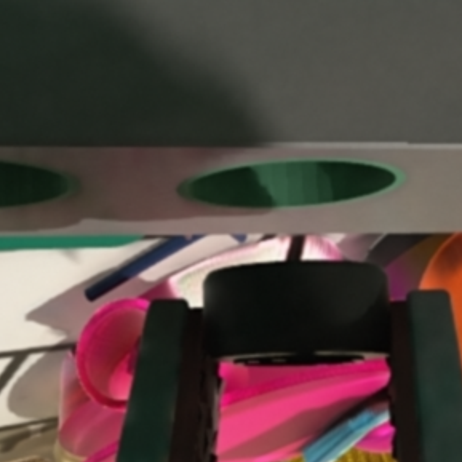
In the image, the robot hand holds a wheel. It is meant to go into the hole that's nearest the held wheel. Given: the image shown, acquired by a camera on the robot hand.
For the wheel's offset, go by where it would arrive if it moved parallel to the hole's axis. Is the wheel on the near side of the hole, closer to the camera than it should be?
Yes
